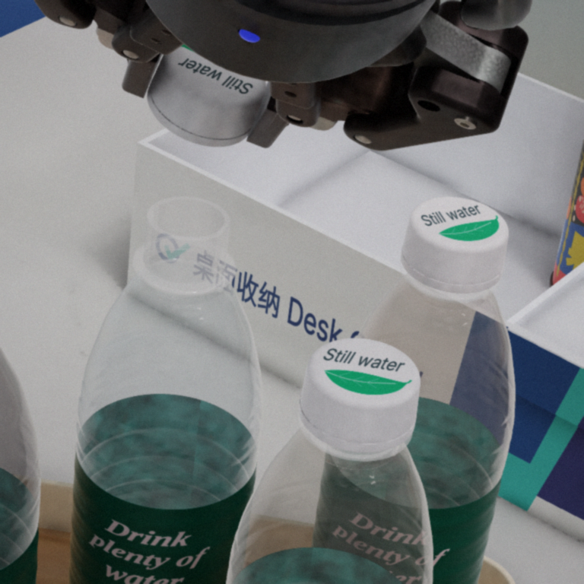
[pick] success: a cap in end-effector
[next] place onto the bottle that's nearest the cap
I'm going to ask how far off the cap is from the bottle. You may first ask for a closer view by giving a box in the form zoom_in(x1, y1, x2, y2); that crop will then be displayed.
zoom_in(60, 0, 370, 310)
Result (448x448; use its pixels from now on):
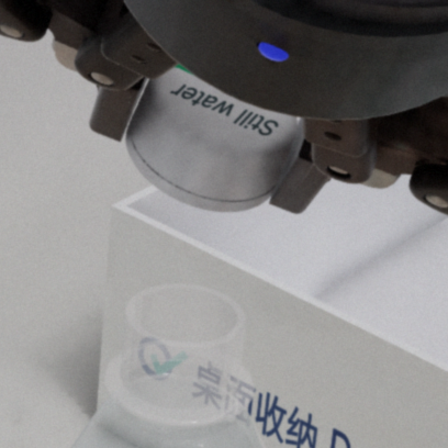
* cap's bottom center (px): [201, 158]
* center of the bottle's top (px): [185, 314]
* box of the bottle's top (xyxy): [125, 282, 245, 346]
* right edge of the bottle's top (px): [246, 320]
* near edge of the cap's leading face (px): [193, 207]
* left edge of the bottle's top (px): [124, 308]
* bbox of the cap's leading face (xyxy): [125, 105, 276, 213]
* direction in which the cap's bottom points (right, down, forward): [-0.34, 0.68, 0.65]
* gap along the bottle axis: 0.035 m
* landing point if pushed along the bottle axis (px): [187, 303]
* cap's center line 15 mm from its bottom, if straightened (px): [207, 93]
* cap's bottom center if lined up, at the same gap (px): [199, 168]
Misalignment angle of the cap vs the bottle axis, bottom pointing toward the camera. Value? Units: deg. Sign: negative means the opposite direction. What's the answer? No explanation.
-9
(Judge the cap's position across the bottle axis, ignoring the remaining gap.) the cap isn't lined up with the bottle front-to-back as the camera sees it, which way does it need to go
forward, toward the camera
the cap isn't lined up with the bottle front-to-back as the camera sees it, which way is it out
back, away from the camera
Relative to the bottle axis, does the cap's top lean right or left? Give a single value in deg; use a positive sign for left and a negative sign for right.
-13
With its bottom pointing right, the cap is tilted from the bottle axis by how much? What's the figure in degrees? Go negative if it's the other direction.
-13
